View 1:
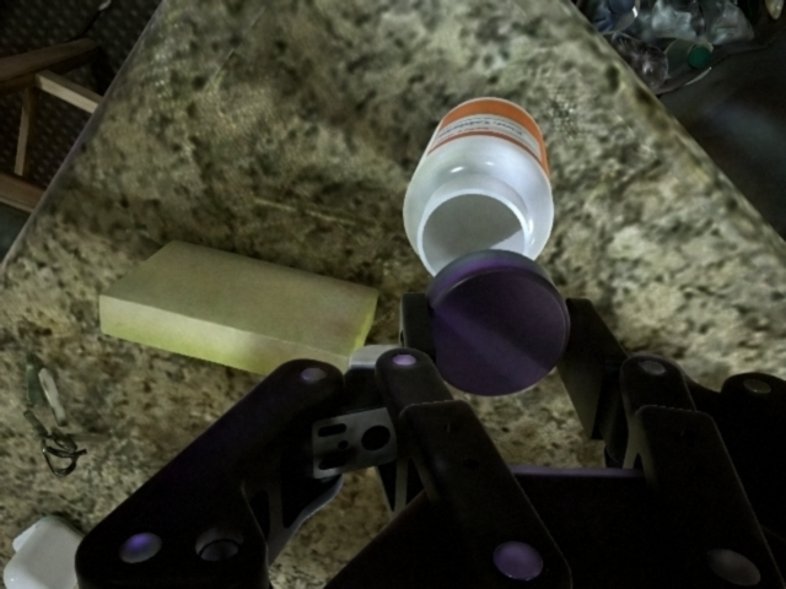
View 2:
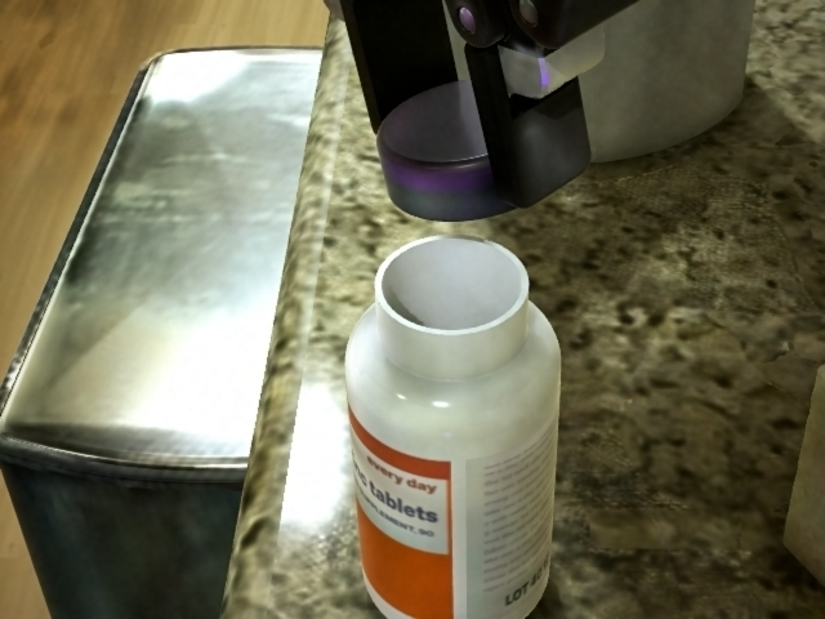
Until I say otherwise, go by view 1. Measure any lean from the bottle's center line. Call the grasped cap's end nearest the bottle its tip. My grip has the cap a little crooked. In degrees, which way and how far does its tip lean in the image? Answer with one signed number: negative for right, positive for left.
11°
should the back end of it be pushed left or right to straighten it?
left
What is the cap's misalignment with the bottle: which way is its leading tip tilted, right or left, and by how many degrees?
Left, 11 degrees
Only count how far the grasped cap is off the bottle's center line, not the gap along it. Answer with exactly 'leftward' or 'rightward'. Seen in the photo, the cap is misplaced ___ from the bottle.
rightward
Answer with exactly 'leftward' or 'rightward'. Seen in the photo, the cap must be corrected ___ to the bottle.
leftward
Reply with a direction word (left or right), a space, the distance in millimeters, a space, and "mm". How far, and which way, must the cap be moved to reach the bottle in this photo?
left 7 mm
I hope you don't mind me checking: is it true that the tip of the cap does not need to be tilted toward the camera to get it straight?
No
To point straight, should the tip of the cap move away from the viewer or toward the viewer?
toward
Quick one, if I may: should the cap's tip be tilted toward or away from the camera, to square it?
Toward
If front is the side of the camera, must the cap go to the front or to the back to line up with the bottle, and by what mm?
To the front, 13 mm.
